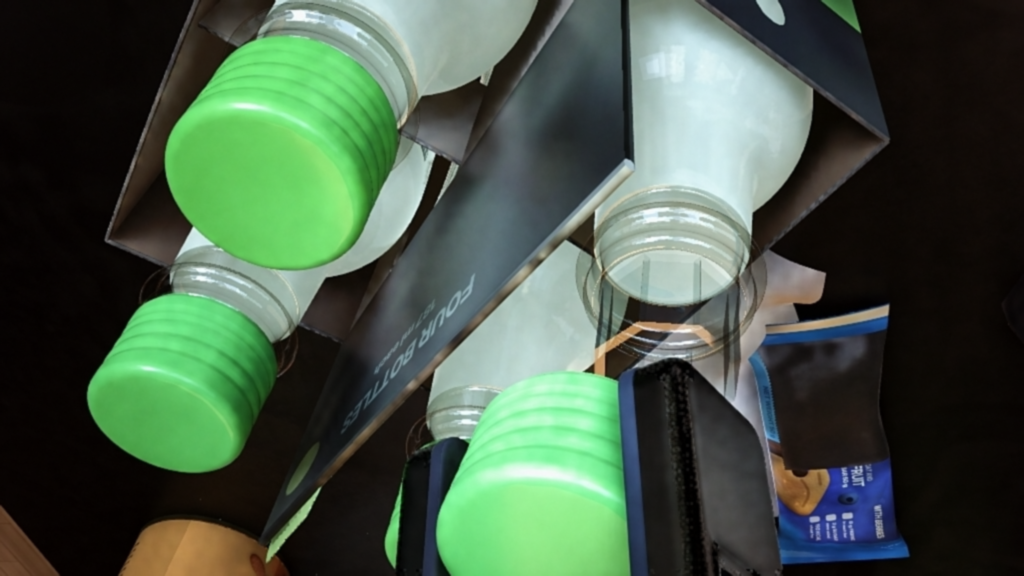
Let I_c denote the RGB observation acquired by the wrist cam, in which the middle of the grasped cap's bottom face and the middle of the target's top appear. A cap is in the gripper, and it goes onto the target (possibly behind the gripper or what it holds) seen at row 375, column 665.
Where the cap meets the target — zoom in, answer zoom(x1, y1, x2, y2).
zoom(380, 16, 940, 576)
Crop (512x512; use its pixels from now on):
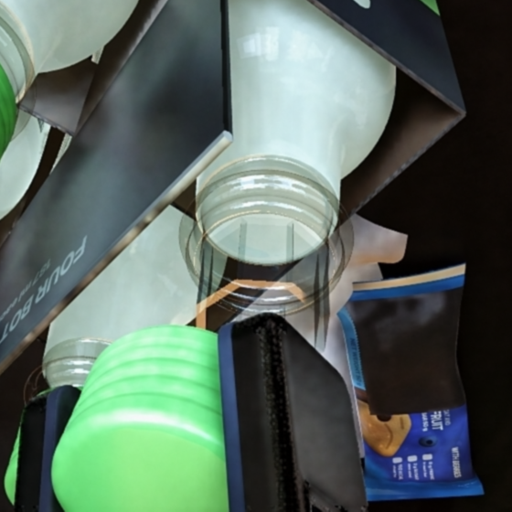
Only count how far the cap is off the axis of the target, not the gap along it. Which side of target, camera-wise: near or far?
Near.
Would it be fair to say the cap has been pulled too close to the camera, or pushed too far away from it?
pulled
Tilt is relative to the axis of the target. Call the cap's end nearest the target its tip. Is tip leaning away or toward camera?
away
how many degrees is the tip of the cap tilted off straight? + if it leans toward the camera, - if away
-10°
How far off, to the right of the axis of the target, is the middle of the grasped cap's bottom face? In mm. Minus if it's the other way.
-9
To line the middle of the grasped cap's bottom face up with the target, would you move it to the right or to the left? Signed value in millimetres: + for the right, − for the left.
9
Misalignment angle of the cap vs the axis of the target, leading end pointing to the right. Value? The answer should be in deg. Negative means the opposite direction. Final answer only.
6
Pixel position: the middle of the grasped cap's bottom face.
(185, 402)
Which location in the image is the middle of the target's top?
(260, 328)
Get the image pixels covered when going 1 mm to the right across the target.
6.9
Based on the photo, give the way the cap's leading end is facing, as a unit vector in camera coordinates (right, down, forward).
[0.25, -0.50, 0.83]
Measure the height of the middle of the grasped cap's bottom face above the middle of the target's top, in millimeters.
19
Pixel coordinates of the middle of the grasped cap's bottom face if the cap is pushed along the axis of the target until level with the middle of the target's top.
(198, 299)
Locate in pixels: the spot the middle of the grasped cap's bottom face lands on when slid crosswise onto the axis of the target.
(255, 433)
